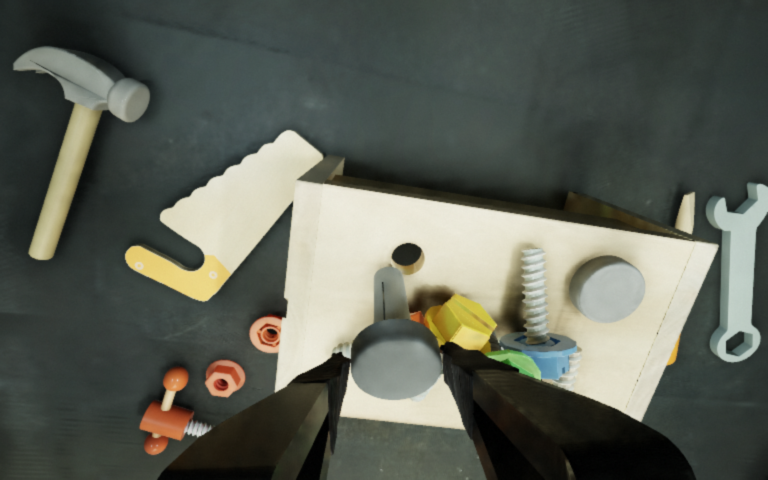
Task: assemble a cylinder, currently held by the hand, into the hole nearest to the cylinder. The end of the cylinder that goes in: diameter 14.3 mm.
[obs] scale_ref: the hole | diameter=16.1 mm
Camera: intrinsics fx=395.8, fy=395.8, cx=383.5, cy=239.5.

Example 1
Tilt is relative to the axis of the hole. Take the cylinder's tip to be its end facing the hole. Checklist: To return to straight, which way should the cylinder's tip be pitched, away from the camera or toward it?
The tip should be pitched 13.0° away from the camera.
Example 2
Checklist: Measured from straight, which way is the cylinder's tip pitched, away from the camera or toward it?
The tip is pitched 13.0° toward the camera.
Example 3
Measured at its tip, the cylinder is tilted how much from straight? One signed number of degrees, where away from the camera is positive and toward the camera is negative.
-13.0°
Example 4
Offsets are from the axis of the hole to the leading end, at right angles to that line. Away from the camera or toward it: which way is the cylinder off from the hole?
away
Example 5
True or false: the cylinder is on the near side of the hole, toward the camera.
False
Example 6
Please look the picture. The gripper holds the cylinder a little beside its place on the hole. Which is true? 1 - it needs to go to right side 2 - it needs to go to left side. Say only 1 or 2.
1
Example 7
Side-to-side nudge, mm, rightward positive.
10.8 mm
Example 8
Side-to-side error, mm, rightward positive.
-10.8 mm
